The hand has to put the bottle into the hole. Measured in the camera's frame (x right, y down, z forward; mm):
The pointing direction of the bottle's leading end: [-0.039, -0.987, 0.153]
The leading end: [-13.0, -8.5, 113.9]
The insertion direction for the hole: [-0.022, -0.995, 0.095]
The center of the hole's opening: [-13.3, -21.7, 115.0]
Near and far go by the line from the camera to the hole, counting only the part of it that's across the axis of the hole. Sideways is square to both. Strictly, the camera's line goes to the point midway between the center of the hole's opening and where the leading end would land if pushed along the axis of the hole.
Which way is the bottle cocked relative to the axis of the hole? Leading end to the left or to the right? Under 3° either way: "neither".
neither
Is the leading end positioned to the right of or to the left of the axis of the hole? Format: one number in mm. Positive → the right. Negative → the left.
0.0
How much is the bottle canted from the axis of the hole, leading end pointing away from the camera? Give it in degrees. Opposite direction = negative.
+3
